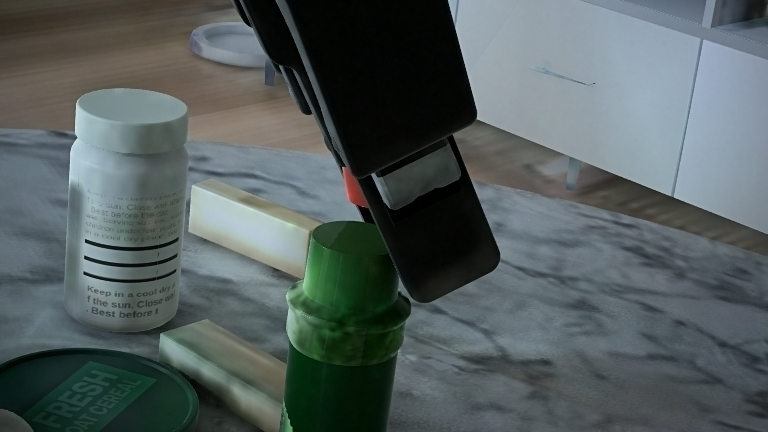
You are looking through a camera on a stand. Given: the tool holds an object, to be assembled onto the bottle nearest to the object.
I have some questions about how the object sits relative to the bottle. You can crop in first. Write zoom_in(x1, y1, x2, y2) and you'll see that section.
zoom_in(270, 50, 570, 350)
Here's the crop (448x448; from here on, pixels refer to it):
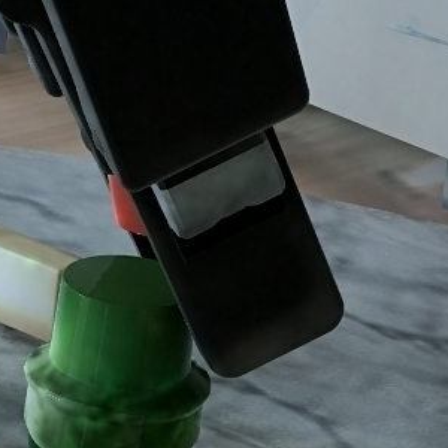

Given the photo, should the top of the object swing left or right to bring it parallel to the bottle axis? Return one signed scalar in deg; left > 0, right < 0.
-14.7

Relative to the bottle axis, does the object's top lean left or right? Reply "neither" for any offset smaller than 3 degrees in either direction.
Left

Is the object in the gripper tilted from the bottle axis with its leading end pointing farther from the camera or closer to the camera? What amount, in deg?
2.2 degrees farther

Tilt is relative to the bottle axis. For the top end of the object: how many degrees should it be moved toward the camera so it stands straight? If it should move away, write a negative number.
-2.2°

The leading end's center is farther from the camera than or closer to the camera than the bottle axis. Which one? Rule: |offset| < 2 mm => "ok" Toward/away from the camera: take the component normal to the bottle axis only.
Farther

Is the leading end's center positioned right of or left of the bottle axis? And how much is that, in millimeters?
8 mm right

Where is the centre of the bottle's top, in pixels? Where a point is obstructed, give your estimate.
(130, 280)

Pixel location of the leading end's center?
(192, 207)

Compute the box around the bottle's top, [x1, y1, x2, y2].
[62, 254, 198, 307]

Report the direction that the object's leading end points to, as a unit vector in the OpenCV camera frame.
[0.14, 0.91, 0.39]

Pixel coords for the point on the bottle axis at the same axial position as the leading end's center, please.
(138, 209)

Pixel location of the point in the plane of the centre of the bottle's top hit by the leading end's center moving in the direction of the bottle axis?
(184, 276)
